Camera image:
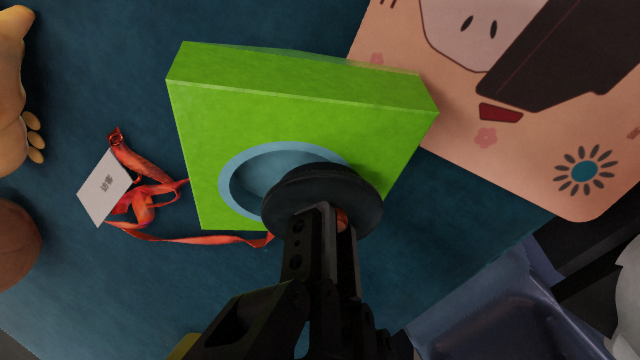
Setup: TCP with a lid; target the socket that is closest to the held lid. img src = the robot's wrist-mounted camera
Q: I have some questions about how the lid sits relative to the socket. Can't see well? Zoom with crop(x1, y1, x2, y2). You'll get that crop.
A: crop(170, 50, 480, 360)
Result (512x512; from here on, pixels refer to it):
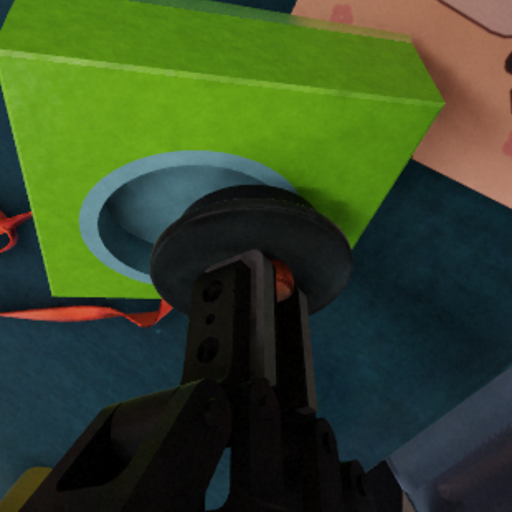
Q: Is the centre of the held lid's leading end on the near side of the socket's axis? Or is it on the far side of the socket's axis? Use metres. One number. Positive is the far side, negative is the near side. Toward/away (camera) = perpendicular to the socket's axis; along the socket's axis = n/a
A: 0.000
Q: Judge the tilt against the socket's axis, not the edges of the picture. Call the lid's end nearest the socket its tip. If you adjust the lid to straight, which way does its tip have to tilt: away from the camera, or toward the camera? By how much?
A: Toward the camera, 4.7 degrees
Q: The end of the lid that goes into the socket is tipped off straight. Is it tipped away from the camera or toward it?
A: away
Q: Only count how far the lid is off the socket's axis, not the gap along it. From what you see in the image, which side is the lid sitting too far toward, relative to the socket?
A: The right
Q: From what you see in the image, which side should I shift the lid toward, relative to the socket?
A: The left
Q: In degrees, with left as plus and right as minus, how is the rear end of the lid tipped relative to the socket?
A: +3.3°
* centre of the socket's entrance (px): (195, 232)
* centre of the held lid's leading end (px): (250, 238)
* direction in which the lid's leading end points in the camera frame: [-0.03, -0.72, 0.69]
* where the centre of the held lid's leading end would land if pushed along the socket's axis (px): (249, 227)
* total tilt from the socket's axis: 5.8°
